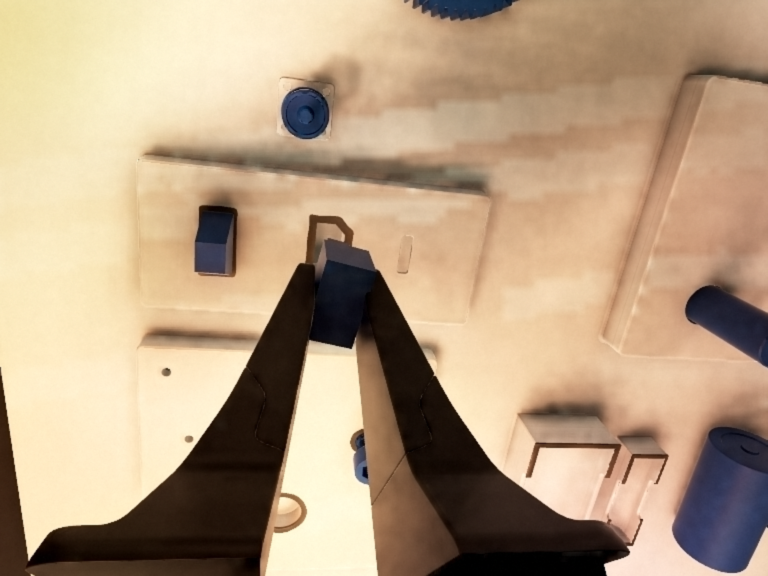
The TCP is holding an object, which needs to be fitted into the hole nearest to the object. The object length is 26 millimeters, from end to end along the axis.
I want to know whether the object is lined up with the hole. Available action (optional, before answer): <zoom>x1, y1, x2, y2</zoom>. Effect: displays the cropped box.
<zoom>230, 140, 420, 330</zoom>
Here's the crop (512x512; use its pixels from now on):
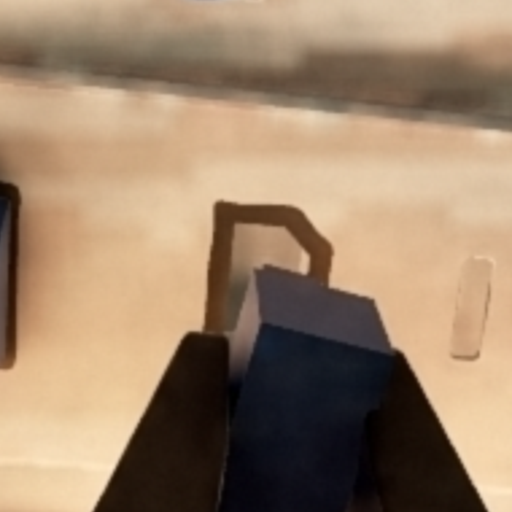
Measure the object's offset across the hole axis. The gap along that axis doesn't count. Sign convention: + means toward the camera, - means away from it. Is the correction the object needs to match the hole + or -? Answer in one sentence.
The correction is -.
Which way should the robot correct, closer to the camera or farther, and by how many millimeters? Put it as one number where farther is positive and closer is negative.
+6 mm
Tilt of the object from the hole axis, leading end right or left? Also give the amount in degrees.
0 deg
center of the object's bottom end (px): [279, 345]
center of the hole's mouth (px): [267, 295]
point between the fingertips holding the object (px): [273, 371]
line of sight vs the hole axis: 18 deg
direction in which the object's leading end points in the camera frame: [-0.14, -0.37, 0.92]
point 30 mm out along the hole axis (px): [280, 379]
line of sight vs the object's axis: 20 deg
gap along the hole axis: 3.4 cm
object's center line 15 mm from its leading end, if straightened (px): [288, 399]
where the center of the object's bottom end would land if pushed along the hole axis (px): [263, 254]
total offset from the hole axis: 0.6 cm
